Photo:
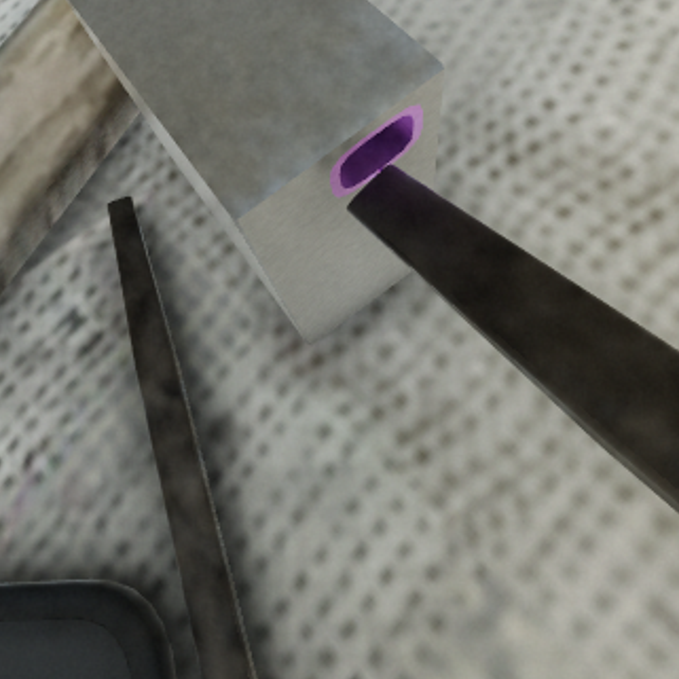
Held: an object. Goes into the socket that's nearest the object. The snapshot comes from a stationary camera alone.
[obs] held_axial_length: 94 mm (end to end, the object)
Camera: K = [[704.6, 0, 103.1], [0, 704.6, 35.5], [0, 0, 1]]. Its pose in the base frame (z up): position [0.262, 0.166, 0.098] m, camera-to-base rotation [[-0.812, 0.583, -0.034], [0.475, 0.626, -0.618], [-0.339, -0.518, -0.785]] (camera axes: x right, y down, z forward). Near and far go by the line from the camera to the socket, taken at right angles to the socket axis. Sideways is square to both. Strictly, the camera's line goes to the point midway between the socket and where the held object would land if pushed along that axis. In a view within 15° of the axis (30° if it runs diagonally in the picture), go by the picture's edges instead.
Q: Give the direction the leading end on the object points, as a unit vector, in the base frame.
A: [0.14, -0.99, -0.08]
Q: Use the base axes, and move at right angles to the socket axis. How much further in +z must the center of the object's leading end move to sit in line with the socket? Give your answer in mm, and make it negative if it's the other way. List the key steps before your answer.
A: Move right ≈ 3.0 mm, along [-0.97, 0.00, 0.23]
Move away from the camera ≈ 1.8 mm, along [-0.23, 0.00, -0.97]
z: 3.0 × 0.23 + 1.8 × -0.97 = -1.1 mm
So: -1.1
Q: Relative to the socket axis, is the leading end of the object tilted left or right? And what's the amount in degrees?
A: 9° left
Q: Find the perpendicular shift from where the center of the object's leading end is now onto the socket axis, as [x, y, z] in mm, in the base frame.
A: [-3.3, 0.0, -1.0]
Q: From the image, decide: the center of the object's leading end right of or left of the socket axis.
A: left
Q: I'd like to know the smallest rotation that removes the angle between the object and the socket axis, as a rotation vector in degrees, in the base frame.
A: [-5, 0, -8]
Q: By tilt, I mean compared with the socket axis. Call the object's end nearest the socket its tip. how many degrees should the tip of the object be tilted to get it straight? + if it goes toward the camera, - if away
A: +3°
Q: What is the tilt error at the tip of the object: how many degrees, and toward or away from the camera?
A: 3° away from the camera
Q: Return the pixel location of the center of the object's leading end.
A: [369, 187]
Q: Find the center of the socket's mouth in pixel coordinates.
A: [377, 153]
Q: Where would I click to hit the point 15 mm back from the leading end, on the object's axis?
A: [506, 295]
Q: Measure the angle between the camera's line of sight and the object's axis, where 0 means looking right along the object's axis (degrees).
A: 71
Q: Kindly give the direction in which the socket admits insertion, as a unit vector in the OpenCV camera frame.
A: [-0.48, -0.63, 0.62]
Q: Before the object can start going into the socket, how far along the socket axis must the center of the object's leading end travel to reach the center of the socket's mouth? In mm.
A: 2.7 mm
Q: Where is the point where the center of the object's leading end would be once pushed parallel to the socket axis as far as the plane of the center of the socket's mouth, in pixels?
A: [351, 167]
